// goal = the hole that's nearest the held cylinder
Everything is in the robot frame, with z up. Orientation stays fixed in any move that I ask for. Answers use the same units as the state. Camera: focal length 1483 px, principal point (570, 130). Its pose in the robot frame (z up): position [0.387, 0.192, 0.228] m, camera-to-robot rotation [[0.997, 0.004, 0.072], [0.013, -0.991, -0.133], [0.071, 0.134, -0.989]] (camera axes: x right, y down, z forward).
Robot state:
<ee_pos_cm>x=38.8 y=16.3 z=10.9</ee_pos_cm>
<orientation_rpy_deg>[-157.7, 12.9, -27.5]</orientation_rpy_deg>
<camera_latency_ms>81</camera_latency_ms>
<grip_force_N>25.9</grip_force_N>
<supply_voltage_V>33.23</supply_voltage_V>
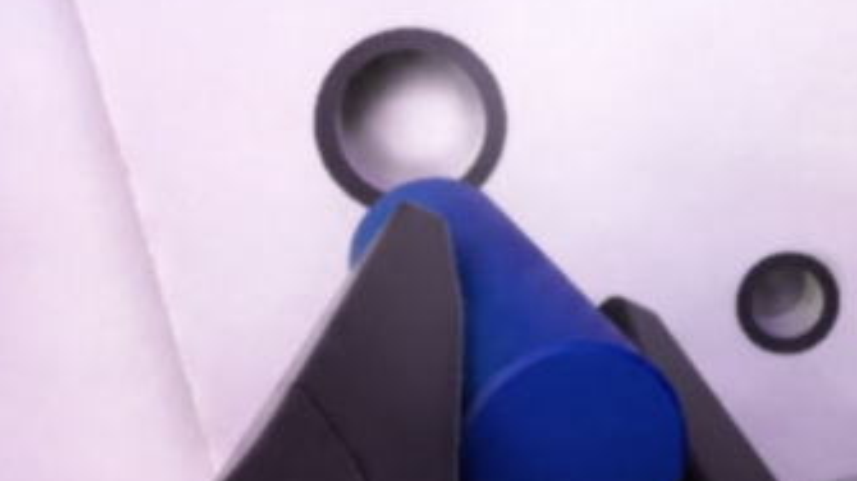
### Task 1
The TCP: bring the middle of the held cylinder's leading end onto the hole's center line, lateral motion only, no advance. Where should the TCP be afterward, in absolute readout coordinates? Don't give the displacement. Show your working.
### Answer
Now at x=38.8 y=16.3 z=10.9
Move by x=-0.3 y=0.9 z=0.0
x: 38.8 - 0.3 = 38.5
y: 16.3 + 0.9 = 17.2
z: 10.9 + 0.0 = 10.9
Answer: x=38.5 y=17.2 z=10.9
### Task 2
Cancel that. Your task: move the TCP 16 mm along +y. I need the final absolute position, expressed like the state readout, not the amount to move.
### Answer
x=38.8 y=17.9 z=10.9
